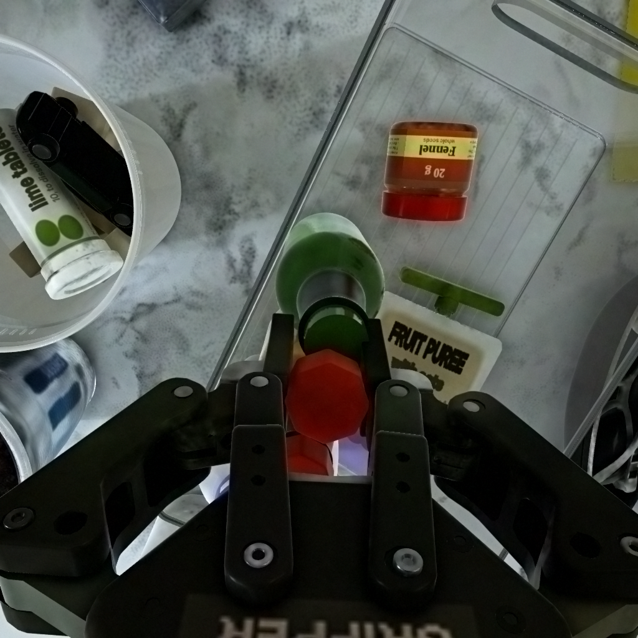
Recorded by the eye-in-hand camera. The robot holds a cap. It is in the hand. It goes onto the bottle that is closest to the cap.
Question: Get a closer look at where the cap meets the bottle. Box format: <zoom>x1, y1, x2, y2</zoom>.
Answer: <zoom>200, 280, 420, 500</zoom>
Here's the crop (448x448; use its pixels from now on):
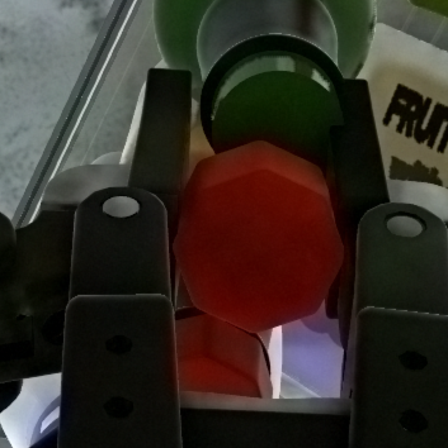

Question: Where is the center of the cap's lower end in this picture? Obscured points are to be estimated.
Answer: (255, 221)

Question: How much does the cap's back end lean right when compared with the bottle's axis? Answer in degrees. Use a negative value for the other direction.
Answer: +1

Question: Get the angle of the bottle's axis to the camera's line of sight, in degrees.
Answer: 18

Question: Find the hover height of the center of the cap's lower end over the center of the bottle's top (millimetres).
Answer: 5.3

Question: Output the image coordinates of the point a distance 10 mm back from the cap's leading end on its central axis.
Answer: (257, 242)

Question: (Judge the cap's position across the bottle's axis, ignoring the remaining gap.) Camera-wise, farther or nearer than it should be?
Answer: Farther

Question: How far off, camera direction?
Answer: 11.4 mm too far from the camera.

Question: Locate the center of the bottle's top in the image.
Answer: (278, 135)

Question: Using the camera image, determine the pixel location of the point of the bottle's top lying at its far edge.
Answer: (282, 198)

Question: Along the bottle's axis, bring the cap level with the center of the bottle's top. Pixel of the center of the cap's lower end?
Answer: (255, 208)

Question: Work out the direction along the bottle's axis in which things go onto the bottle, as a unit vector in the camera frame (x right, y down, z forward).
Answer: [-0.01, -0.26, 0.97]

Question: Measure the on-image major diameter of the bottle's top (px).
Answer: 134

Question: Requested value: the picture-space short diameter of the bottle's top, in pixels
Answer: 127

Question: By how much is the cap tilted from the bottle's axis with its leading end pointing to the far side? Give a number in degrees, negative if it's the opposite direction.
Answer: +4

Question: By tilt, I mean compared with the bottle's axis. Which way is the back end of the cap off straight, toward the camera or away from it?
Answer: Toward the camera, by 4°.

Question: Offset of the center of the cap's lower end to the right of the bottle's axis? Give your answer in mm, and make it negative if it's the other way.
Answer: -4.3

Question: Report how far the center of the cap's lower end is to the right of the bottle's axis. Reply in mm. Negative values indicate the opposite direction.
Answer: -4.3

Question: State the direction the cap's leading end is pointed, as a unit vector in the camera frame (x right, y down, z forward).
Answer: [-0.02, -0.18, 0.98]
